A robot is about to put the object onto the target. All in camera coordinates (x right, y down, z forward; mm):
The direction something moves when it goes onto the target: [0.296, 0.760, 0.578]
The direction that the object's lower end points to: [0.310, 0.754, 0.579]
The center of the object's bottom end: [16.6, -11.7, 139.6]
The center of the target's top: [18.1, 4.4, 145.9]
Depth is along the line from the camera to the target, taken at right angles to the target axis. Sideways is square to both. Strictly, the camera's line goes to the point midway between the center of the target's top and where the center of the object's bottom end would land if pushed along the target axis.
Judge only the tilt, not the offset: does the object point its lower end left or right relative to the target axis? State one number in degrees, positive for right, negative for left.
+1
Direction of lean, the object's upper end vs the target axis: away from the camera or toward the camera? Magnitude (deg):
0°
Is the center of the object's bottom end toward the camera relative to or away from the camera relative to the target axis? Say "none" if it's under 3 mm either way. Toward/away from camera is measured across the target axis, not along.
away
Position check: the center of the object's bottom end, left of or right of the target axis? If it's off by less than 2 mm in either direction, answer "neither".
right
